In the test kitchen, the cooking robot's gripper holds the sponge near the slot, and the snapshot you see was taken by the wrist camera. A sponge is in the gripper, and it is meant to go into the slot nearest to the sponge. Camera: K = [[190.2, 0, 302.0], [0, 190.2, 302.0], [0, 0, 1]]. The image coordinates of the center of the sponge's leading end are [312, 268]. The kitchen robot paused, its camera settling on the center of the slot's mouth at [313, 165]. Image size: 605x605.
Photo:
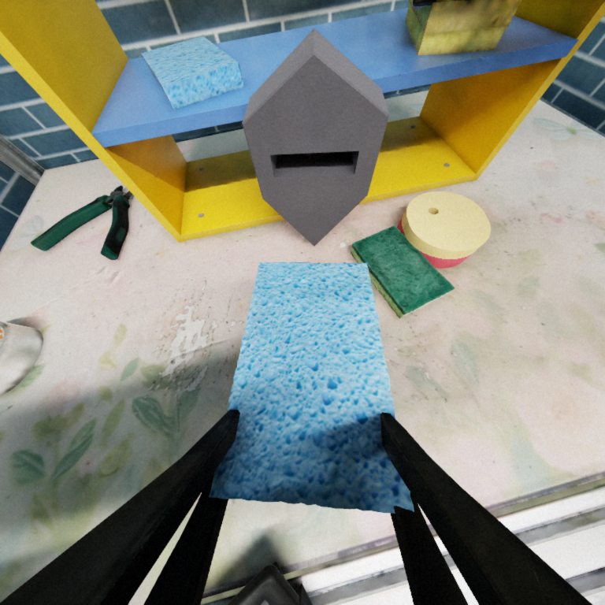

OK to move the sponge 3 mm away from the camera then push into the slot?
Not yet. That move goes the wrong way. Tilt the sponge's tail end 8° away from the camera, pivoting on its leading end. Shift the sponge 3 mm towards the camera. Then slide it straight in.
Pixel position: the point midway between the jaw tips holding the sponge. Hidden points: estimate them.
[309, 414]
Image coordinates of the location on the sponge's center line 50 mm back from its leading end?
[311, 332]
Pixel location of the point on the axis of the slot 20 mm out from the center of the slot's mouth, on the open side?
[313, 178]
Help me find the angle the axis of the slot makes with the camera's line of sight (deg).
30°
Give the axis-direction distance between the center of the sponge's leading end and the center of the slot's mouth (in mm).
116 mm
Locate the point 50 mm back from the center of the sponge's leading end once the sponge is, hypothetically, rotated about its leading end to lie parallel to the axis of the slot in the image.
[311, 336]
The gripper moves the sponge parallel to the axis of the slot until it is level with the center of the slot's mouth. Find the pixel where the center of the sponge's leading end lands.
[313, 168]
